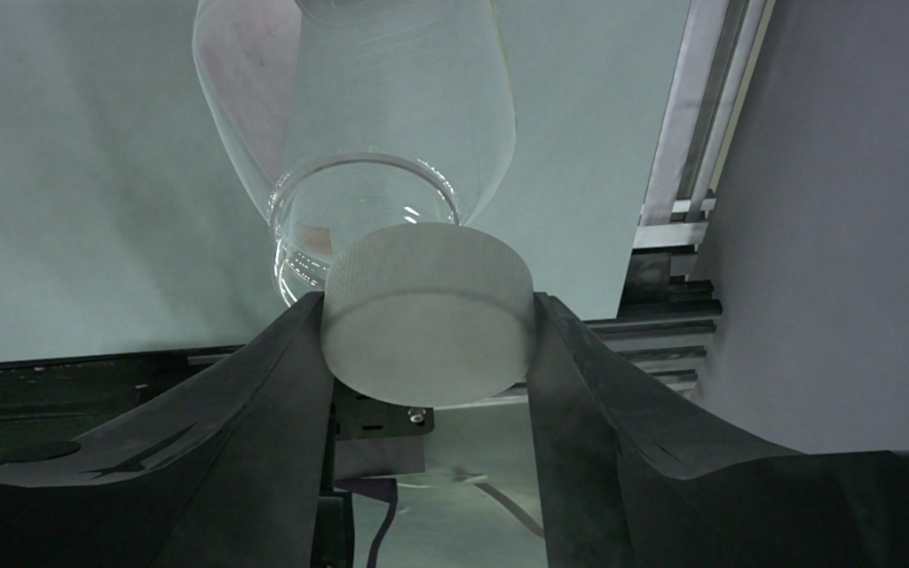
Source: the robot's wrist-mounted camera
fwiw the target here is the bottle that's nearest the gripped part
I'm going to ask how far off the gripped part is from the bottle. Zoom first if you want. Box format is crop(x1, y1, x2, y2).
crop(130, 0, 650, 520)
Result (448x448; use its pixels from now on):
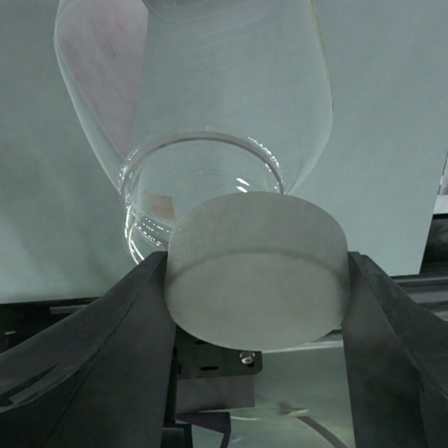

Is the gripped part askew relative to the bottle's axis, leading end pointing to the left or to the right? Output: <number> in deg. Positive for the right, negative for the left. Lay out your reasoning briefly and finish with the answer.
Leading end at (258, 251)
10 mm back along its center line: (257, 285)
If it were straight, that would be at (261, 283)
The difference has a component of 3.3 px to the left
At about 4.33 px/mm, that's 3.3 / 4.33 = 0.8 mm
Its rear end leans asin(0.8 / 10) = 5° that way, so its leading end points to the right
Final answer: 5

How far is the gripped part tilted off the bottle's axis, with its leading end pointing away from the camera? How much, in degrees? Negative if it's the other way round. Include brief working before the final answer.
Leading end at (258, 251)
10 mm back along its center line: (257, 285)
If it were straight, that would be at (261, 283)
The difference has a component of 2.2 px further from the camera
At about 2.75 px/mm, that's 2.2 / 2.75 = 0.8 mm
Its rear end leans asin(0.8 / 10) = 5° that way, so its leading end points nearer to the camera
Final answer: -5

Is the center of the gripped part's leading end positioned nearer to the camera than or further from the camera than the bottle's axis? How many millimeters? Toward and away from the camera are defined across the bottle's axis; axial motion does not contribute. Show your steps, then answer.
Leading end at (258, 251), bottle at (203, 244)
Gap along the axis ≈ 4.8 mm
Pushed straight on, it lands at (257, 237)
Its miss has a component of 5.4 px nearer to the camera
Scale that way ≈ 2.79 px/mm
Offset = 5.4 / 2.79 = 1.9 mm
Final answer: Nearer, 1.9 mm
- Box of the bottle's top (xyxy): [127, 189, 278, 291]
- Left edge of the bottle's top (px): (126, 248)
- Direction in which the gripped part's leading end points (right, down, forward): [0.00, -0.78, 0.62]
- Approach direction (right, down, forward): [-0.08, -0.73, 0.68]
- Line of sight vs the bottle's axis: 47°
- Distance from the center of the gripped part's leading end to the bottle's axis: 13.4 mm
